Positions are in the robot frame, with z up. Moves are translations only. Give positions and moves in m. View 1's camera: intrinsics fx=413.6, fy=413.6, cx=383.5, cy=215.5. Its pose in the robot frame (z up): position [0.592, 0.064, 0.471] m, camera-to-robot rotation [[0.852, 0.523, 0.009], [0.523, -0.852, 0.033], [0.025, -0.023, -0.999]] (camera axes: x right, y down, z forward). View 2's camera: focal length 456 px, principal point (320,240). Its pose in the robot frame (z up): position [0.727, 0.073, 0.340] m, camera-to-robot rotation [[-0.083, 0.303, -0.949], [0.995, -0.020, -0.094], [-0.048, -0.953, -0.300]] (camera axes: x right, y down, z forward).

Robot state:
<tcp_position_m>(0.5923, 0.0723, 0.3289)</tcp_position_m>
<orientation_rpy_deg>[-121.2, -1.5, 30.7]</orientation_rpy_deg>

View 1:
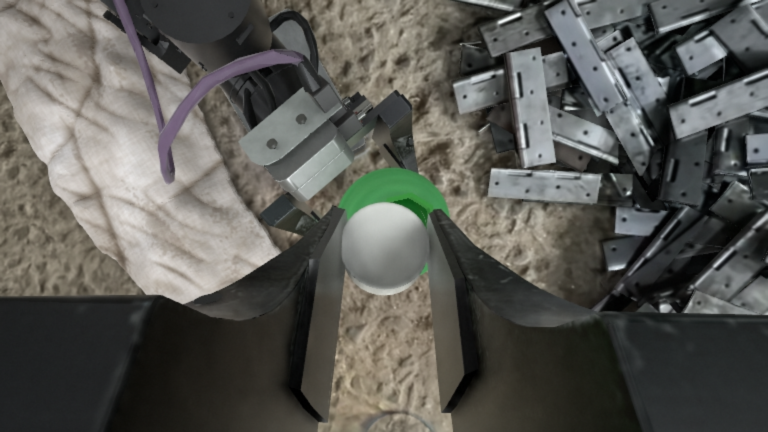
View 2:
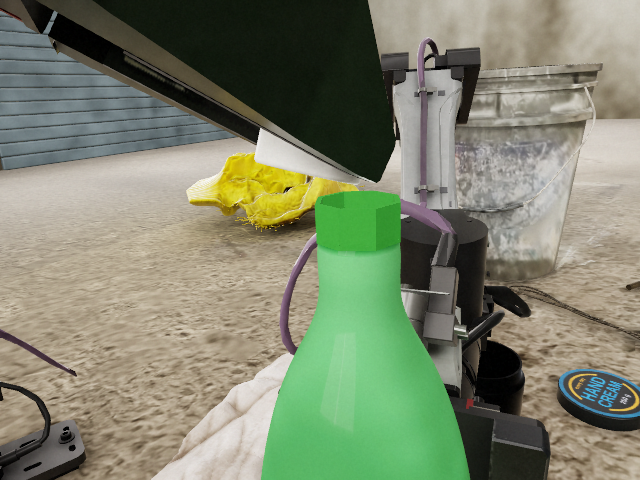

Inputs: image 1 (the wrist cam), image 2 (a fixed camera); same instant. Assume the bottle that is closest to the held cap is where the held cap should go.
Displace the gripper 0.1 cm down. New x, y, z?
(0.5923, 0.0723, 0.3279)
